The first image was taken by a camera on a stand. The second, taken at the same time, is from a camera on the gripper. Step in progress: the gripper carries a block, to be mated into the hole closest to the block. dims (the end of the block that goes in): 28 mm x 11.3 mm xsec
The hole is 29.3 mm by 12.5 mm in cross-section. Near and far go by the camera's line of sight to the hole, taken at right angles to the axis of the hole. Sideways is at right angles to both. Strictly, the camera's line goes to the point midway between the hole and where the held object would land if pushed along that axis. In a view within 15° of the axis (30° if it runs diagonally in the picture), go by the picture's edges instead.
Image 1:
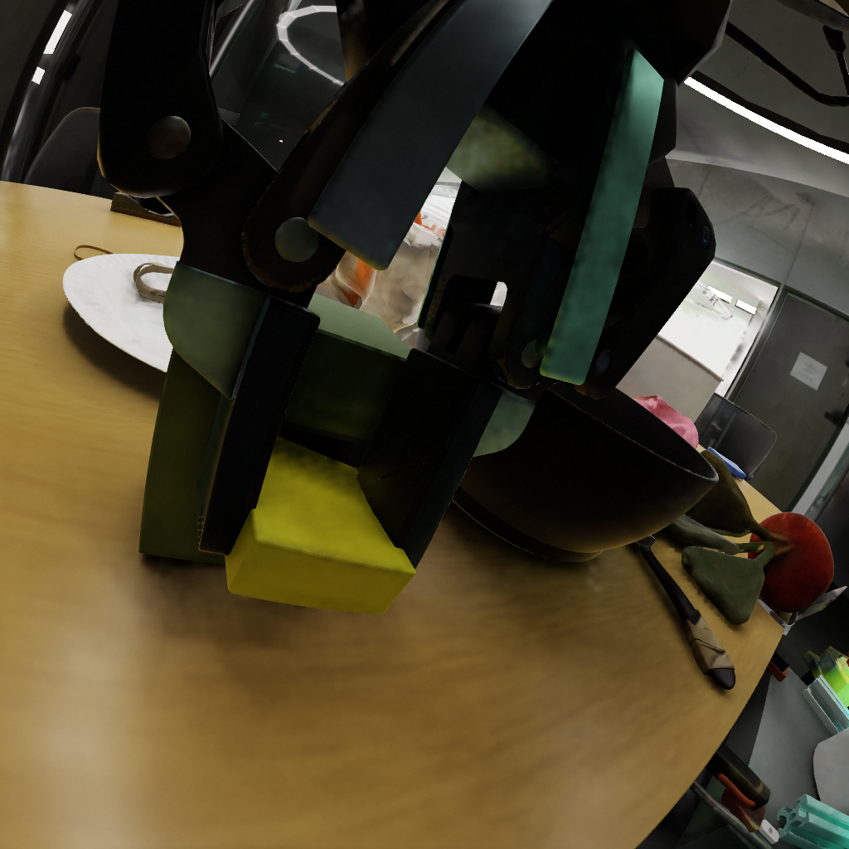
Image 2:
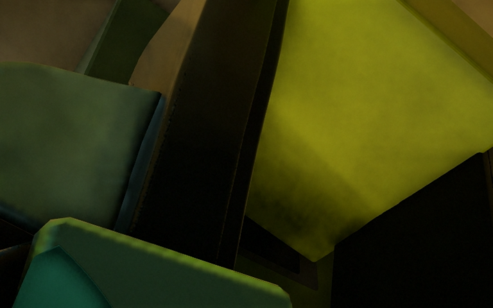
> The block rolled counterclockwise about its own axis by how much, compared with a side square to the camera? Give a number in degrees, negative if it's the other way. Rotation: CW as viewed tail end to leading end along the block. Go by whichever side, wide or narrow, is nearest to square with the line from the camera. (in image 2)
18

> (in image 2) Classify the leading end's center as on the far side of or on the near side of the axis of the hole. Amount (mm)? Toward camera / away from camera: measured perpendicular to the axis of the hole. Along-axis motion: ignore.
Near side, 0.2 mm

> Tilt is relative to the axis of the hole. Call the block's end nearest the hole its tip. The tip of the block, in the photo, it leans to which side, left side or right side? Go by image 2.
left

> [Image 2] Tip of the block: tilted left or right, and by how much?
Left by 3°

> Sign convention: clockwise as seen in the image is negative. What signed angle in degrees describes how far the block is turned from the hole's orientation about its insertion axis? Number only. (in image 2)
-10

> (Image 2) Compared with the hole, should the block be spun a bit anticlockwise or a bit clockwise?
anticlockwise

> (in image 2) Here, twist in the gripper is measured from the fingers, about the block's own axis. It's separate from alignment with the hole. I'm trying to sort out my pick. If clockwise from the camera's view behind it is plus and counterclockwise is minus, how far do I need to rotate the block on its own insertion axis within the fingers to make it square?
-9°

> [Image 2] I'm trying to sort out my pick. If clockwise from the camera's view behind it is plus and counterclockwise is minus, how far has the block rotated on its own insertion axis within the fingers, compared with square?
9°

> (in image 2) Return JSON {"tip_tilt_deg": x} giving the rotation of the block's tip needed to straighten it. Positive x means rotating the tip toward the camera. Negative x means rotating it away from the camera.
{"tip_tilt_deg": 3}
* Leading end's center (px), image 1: [291, 466]
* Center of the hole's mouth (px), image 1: [287, 453]
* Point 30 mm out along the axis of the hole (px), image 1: [317, 558]
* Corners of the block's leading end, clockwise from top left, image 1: [242, 419], [357, 467], [332, 505], [219, 465]
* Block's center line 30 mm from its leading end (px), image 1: [325, 573]
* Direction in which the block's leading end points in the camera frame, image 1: [-0.42, -0.46, 0.78]
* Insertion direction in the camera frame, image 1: [-0.40, -0.52, 0.75]
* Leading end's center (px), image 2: [238, 177]
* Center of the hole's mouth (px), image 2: [214, 197]
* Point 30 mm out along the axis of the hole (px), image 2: [366, 42]
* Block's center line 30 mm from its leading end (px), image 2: [411, 20]
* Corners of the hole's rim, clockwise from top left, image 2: [129, 119], [297, 209], [300, 276], [108, 182]
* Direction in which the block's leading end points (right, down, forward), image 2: [-0.59, 0.55, 0.59]
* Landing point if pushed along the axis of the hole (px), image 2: [216, 200]
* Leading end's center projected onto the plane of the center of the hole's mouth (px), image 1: [287, 451]
